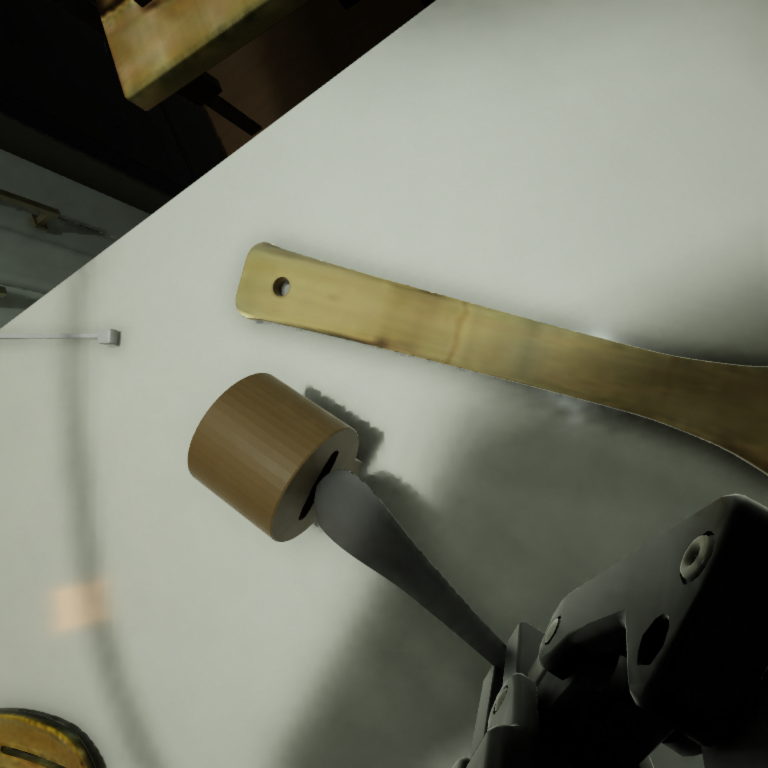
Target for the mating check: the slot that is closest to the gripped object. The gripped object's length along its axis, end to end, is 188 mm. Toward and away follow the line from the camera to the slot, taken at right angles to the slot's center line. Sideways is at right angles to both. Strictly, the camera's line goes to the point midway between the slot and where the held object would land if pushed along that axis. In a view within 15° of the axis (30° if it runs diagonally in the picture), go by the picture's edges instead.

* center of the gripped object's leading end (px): x=319, y=485
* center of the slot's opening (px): x=318, y=485
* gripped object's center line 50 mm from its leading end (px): x=423, y=580

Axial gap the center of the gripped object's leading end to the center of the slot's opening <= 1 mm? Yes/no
yes
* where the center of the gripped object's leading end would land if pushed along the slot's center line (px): x=318, y=484
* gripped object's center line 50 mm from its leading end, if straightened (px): x=444, y=575

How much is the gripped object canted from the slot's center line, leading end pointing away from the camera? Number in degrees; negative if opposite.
17

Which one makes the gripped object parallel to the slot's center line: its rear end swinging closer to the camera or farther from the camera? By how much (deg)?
farther, 17°

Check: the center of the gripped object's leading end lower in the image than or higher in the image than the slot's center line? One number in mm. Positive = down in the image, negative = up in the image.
-0.4

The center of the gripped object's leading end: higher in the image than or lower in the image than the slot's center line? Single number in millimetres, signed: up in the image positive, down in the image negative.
0.4
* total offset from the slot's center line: 0.4 mm
